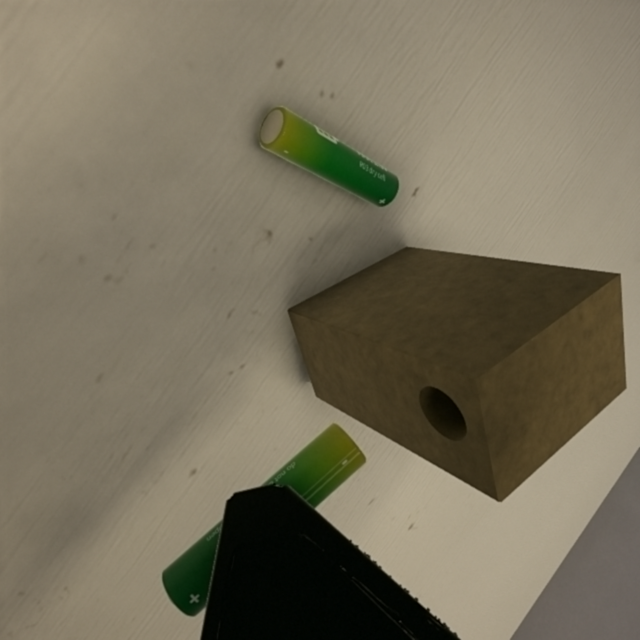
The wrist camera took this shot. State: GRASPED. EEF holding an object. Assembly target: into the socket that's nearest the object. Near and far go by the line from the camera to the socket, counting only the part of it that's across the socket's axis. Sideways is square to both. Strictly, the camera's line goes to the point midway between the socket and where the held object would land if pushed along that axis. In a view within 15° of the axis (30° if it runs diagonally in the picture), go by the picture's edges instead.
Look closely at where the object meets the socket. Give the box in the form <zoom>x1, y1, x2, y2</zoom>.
<zoom>250, 280, 500, 530</zoom>
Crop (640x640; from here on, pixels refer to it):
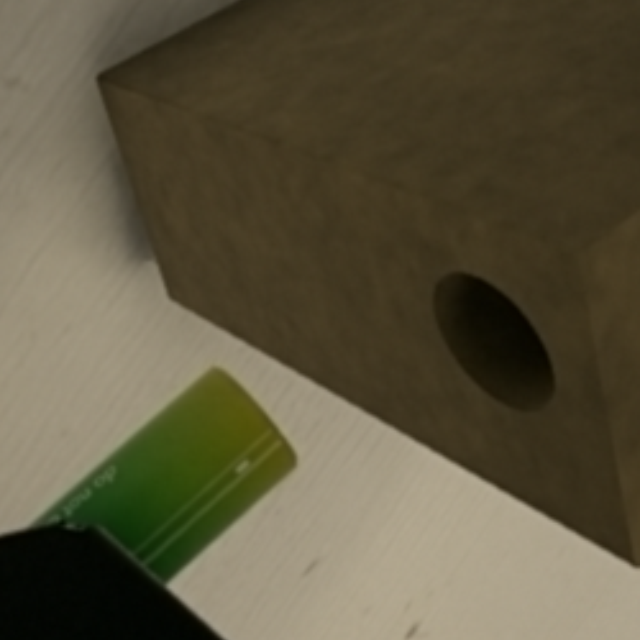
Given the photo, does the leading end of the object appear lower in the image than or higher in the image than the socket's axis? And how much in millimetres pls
6.3 mm higher
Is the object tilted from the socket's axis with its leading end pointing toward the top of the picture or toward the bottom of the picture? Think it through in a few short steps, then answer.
Leading end at (259, 410)
10 mm back along its center line: (162, 496)
If it were straight, that would be at (158, 481)
The difference has a component of 13.9 px toward the bottom of the picture
At about 13.42 px/mm, that's 13.9 / 13.42 = 1.0 mm
Its rear end leans asin(1.0 / 10) = 6° that way, so its leading end points toward the top of the picture
Answer: Up
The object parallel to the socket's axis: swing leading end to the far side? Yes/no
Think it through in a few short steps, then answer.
If it were straight, the object would be seen about 68° from end-on
It's seen about 85° from end-on
Its rear end leans 85 - 68 = 17° to the far side, so its leading end points to the near side
Answer: Yes
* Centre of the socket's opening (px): (491, 342)
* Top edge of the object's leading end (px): (216, 359)
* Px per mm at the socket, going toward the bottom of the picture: 12.5
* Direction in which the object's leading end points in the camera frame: [0.76, -0.63, 0.18]
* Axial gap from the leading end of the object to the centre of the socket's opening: 19.9 mm
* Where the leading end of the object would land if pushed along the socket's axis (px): (438, 284)
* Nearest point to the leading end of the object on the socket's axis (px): (312, 475)
